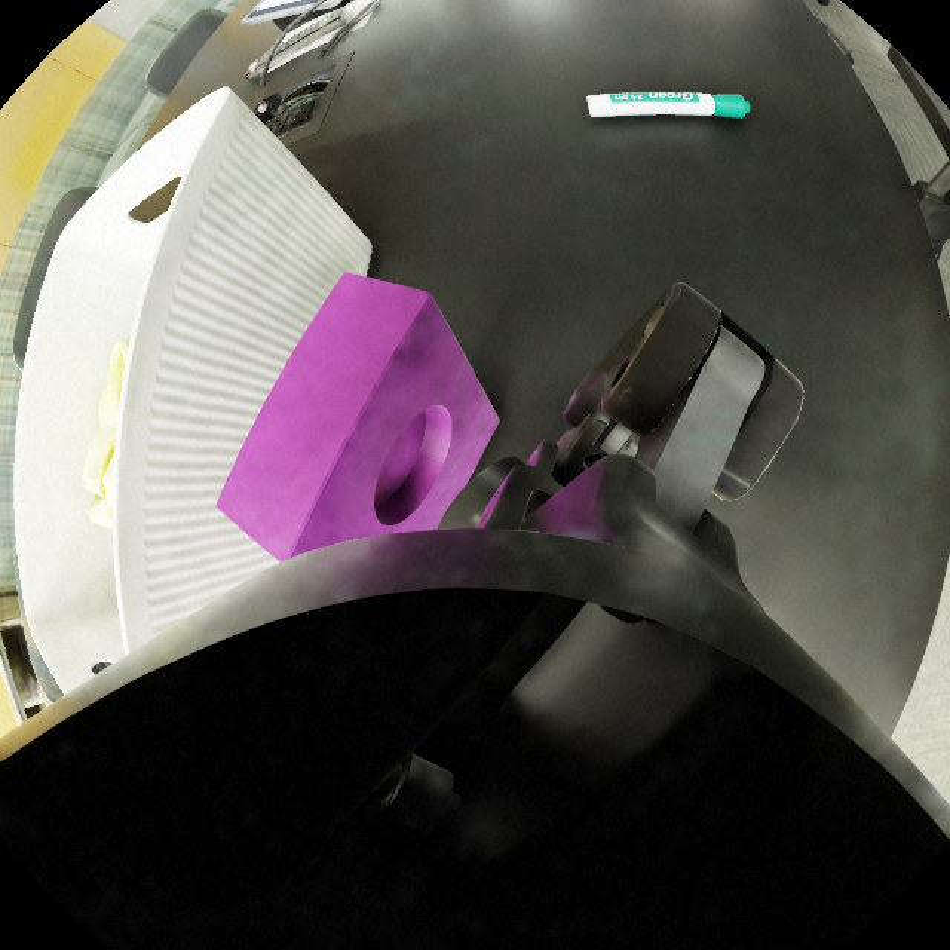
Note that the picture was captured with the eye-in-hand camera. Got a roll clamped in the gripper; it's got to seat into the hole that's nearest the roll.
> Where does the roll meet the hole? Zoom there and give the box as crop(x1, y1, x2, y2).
crop(330, 360, 570, 600)
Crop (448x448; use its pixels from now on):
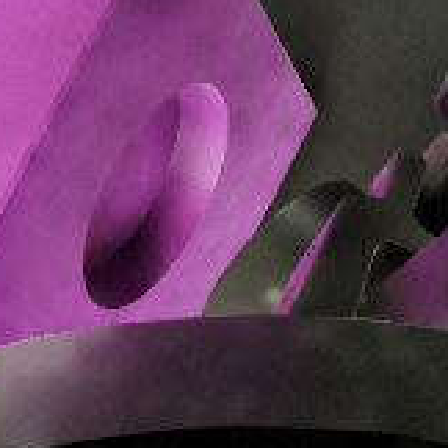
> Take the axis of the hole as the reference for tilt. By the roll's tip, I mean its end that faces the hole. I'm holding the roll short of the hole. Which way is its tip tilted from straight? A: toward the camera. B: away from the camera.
B
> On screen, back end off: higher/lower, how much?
Lower, 13°
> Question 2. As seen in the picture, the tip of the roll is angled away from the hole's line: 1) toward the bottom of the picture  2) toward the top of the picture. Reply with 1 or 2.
2
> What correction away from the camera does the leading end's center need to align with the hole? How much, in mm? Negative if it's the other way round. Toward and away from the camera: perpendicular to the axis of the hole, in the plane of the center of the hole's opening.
-1.5
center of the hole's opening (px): (161,199)
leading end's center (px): (279,273)
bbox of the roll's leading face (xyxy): [192, 177, 356, 361]
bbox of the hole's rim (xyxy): [83, 83, 227, 309]
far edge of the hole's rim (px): (201,220)
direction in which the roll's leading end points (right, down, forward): [-0.70, -0.59, 0.41]
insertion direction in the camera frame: [-0.86, -0.42, 0.29]
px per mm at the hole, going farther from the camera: 2.0
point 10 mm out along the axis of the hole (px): (200,219)
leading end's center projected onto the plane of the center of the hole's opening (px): (159,210)
